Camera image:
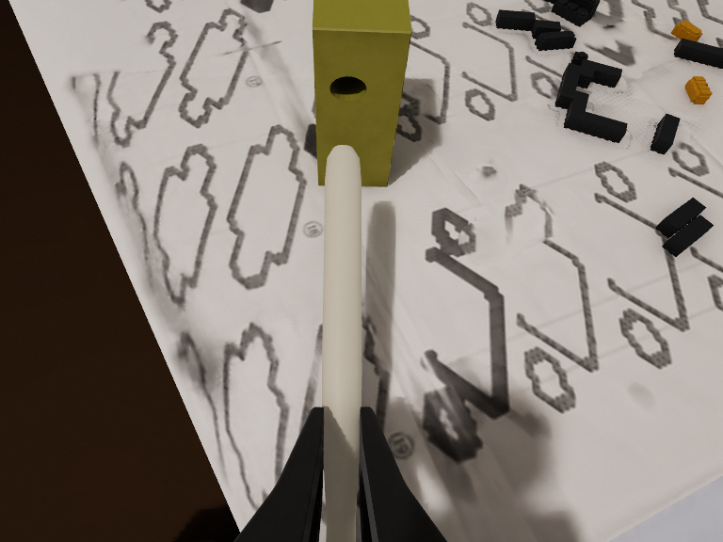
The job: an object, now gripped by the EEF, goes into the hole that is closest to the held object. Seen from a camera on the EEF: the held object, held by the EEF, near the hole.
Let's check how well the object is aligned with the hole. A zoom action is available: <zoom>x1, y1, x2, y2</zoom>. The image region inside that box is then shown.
<zoom>170, 40, 450, 320</zoom>
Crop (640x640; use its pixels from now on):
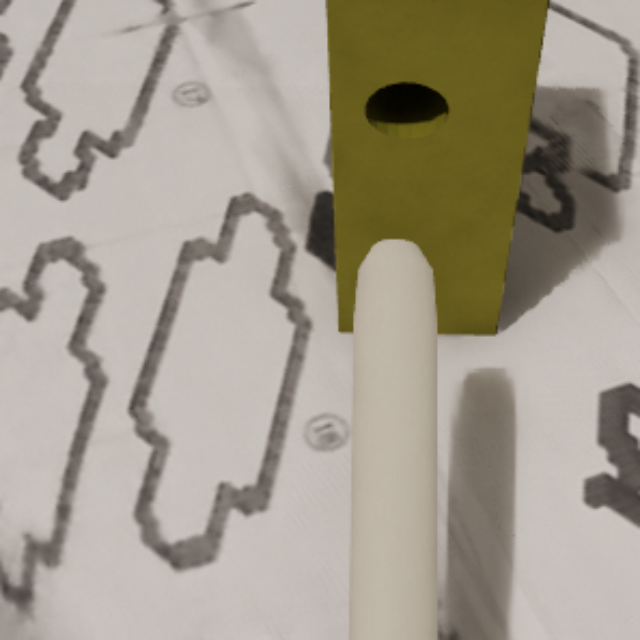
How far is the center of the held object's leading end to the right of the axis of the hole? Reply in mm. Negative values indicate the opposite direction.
-2
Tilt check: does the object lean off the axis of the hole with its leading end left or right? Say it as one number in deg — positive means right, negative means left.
1
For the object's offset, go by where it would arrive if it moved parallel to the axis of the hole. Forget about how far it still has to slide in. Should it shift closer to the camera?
Yes
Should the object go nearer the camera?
Yes
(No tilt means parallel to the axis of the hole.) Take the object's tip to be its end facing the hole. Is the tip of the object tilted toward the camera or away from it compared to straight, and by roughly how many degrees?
Toward the camera, 13°
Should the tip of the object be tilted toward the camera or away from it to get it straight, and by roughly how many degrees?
Away from the camera, 13°
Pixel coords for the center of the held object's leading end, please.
(395, 248)
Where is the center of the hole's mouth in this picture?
(407, 111)
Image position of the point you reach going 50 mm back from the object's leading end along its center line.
(394, 571)
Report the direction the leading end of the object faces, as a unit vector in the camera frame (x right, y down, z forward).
[-0.01, -0.96, 0.28]
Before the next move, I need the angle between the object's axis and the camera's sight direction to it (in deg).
59°
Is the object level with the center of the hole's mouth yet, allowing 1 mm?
no
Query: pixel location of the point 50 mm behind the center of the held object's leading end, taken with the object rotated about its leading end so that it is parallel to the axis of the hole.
(397, 539)
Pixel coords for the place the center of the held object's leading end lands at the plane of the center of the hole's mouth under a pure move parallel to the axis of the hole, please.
(395, 120)
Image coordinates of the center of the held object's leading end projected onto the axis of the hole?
(408, 239)
